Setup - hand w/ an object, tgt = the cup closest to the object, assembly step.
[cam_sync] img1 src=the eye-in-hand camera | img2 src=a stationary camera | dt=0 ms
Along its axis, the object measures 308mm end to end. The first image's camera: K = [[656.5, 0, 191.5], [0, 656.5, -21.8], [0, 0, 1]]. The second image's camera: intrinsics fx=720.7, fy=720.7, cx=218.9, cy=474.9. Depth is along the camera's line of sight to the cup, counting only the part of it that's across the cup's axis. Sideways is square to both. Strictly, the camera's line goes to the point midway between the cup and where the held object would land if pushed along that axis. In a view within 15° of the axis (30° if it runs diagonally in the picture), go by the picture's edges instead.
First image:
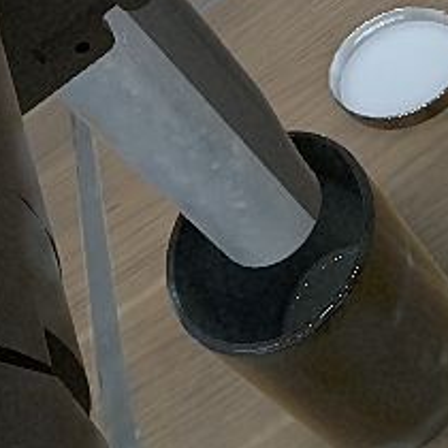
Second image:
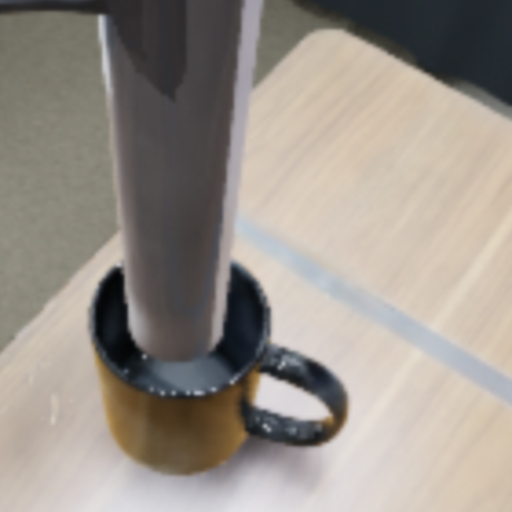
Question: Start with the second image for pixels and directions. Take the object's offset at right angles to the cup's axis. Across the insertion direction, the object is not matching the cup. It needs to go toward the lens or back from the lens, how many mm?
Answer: Back from the lens, 6 mm.

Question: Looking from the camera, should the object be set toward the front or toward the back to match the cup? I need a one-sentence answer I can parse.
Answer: It should be set toward the back.

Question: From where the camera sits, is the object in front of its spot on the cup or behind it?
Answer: in front

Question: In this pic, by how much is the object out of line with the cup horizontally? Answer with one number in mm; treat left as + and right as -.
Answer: +2 mm

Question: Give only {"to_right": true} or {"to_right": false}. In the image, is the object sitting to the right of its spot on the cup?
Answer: {"to_right": false}
